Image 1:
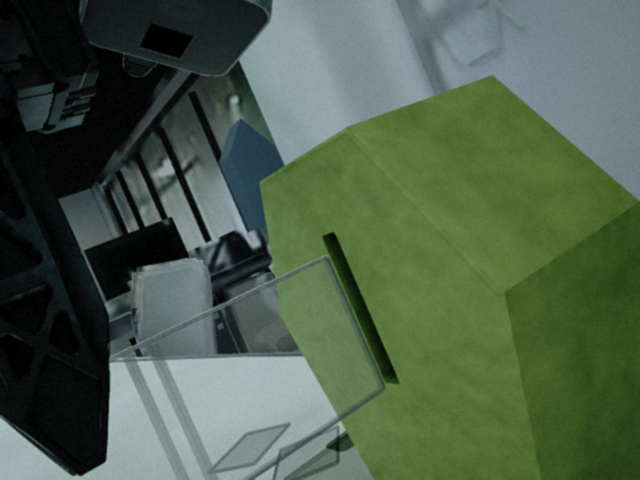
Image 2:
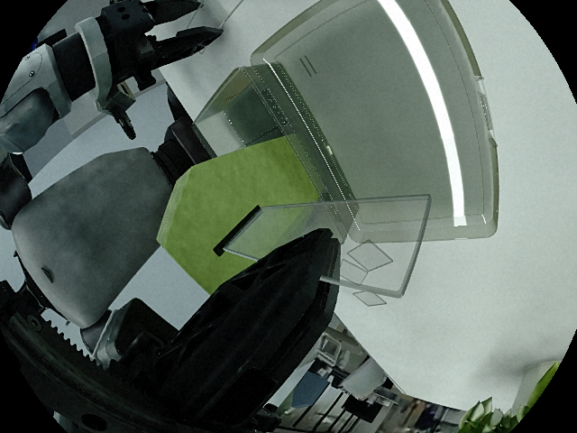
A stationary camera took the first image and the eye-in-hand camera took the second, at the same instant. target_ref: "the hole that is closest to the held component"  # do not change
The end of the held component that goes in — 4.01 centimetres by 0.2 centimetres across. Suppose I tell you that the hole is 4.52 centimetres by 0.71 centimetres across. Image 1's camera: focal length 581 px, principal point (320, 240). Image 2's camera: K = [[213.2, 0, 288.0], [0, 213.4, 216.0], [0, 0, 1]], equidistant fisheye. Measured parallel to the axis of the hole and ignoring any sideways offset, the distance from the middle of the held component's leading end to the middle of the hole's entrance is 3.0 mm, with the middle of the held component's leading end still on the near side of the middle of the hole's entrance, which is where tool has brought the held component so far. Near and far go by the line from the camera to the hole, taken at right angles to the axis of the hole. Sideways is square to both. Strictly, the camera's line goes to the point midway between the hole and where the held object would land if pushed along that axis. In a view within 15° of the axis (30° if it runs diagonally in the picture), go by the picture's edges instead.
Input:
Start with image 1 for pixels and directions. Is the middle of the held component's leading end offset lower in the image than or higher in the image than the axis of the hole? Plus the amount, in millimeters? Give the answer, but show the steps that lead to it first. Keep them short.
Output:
Leading end at (355, 322), hole at (360, 309)
Gap along the axis ≈ 3.0 mm
Pushed straight in, it lands at (363, 317)
Its miss has a component of 8.8 px down in the image
Scale that way ≈ 3.68 px/mm
Offset = 8.8 / 3.68 = 2.4 mm
=> lower, 2.4 mm

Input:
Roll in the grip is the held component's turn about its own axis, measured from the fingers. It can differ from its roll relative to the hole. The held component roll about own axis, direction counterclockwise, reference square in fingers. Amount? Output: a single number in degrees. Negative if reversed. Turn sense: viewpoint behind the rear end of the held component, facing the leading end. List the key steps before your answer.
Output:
Across its leading end, its midline runs from (325, 255) to (385, 389)
Square in the fingers, that would run from (326, 254) to (384, 389)
So it's rolled about 1° counterclockwise
=> +1

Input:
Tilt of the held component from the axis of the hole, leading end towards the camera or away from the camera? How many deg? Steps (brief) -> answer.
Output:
If it were straight, the held component would be seen about 60° from end-on
It's seen about 59° from end-on
Its rear end leans 60 - 59 = 1° towards the camera, so its leading end points away from the camera
=> away, 1°

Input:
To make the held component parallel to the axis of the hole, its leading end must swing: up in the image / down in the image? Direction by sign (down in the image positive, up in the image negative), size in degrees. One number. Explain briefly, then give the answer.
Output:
Leading end at (355, 322)
50 mm back along its center line: (191, 415)
If it were straight, that would be at (192, 418)
The difference has a component of 2.6 px up in the image
At about 4.44 px/mm, that's 2.6 / 4.44 = 0.6 mm
Its rear end leans asin(0.6 / 50) = 1° that way, so its leading end points down in the image
=> -1

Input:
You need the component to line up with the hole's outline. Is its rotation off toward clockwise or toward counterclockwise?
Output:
It's off toward counterclockwise.

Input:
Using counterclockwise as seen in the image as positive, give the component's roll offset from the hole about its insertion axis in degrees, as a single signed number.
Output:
2
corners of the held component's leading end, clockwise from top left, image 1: (324, 255), (327, 254), (387, 389), (383, 389)
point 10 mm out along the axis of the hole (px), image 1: (332, 325)
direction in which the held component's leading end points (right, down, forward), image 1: [0.78, -0.35, 0.52]
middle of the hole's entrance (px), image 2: (239, 229)
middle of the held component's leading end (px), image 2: (243, 227)
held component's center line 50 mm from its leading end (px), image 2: (292, 231)
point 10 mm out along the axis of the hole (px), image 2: (246, 230)
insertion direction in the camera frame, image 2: [-0.64, 0.01, 0.77]
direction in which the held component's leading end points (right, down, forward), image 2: [-0.63, 0.01, 0.78]
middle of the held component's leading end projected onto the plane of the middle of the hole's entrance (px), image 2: (241, 227)

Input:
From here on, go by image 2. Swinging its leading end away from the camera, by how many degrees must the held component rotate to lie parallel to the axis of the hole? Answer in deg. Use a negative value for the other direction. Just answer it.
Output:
-1
